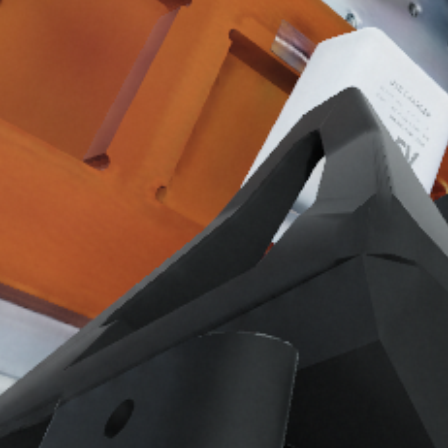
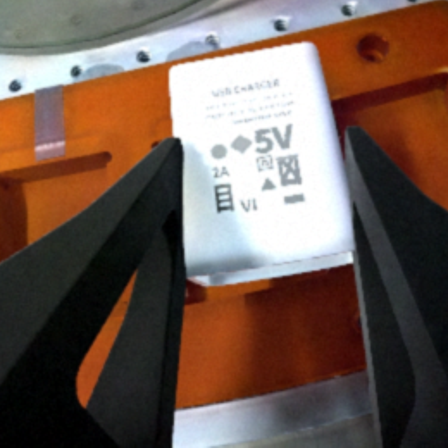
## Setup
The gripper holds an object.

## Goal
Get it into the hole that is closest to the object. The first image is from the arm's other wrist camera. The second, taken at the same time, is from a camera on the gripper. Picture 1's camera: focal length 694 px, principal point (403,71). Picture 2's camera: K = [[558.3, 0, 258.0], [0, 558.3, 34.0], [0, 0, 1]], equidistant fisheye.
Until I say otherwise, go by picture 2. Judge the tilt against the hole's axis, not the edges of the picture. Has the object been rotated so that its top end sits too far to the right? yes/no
no
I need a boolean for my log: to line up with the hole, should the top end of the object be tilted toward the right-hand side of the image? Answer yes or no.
yes
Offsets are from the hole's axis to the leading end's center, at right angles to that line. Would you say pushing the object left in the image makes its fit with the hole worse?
No
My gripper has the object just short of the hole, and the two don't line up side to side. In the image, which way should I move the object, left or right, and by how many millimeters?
Left, 9.2 mm
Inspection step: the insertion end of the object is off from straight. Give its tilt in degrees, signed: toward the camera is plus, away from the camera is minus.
-6.0°
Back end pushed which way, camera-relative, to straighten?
Away from the camera.
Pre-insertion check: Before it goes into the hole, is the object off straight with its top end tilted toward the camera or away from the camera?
Its top end is tilted 6.0° toward the camera.
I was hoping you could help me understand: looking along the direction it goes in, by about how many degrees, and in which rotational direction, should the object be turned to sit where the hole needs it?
4.3° counterclockwise
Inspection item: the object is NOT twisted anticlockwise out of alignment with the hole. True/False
True
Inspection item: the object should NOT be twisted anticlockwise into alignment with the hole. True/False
False
